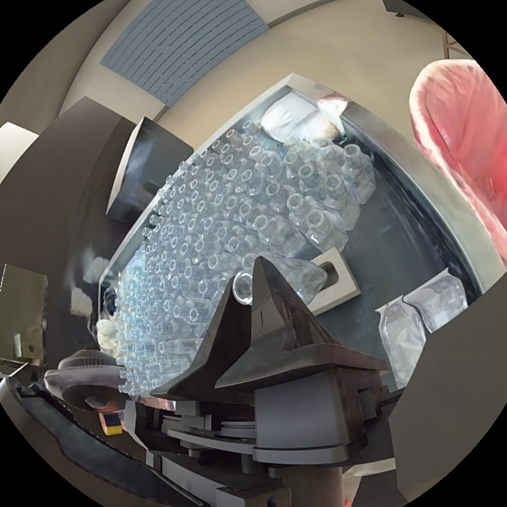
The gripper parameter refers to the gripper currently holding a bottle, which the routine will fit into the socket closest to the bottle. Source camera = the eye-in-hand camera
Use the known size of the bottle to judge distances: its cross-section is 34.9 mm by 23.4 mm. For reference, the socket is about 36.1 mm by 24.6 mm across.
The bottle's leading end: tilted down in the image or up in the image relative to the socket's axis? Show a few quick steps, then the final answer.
Leading end at (309, 283)
50 mm back along its center line: (277, 285)
If it were straight, that would be at (281, 274)
The difference has a component of 11.9 px down in the image
At about 1.6 px/mm, that's 11.9 / 1.6 = 7.4 mm
Its back end leans asin(7.4 / 50) = 9° that way, so its leading end points up in the image
=> up
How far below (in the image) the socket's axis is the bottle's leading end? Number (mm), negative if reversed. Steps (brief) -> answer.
Leading end at (309, 283), socket at (319, 278)
Gap along the axis ≈ 30.3 mm
Pushed straight in, it lands at (319, 287)
Its miss has a component of 8.5 px down in the image
Scale that way ≈ 1.03 px/mm
Offset = 8.5 / 1.03 = 8.3 mm
=> +8.3
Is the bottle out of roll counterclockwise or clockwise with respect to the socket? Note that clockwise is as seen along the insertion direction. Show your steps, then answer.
Across its leading end, its midline runs from (298, 299) to (320, 267)
Matched to the socket, that would run from (293, 292) to (326, 274)
So it's rolled about 26° counterclockwise
=> counterclockwise
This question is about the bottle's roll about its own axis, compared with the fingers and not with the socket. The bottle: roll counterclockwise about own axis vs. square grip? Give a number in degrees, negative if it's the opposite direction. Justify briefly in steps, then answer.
Across its leading end, its midline runs from (298, 299) to (320, 267)
Square in the fingers, that would run from (293, 293) to (325, 273)
So it's rolled about 23° counterclockwise
=> +23
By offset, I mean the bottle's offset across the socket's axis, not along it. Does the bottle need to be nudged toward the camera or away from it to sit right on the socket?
Away from it
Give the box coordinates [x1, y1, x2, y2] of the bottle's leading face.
[291, 262, 327, 304]
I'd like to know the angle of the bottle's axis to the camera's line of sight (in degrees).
23°
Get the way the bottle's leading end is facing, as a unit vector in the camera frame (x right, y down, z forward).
[0.63, 0.10, 0.77]
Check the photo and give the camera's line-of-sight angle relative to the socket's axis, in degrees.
19°
